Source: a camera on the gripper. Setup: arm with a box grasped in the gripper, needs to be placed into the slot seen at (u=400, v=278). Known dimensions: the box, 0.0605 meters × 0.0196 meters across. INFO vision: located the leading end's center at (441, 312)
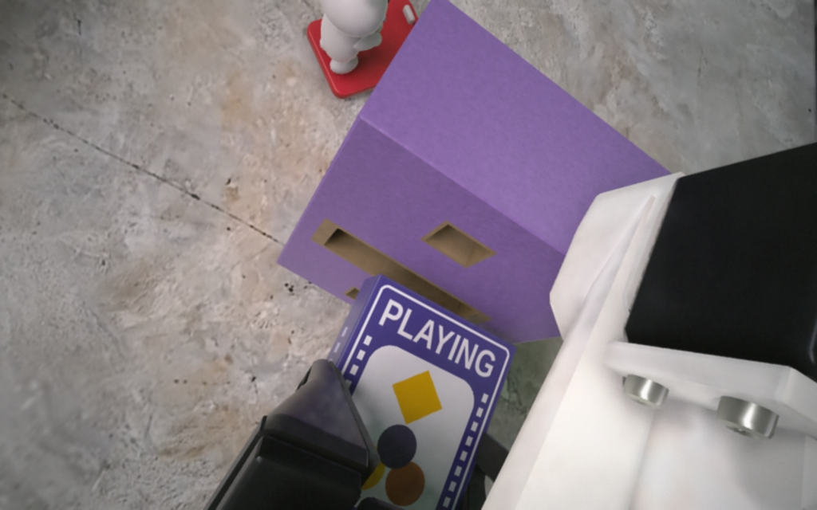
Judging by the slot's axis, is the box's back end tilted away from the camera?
yes
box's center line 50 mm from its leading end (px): (386, 442)
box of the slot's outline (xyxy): [323, 227, 479, 321]
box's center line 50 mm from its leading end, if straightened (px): (386, 442)
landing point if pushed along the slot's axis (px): (446, 298)
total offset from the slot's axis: 19.6 mm
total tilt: 7°
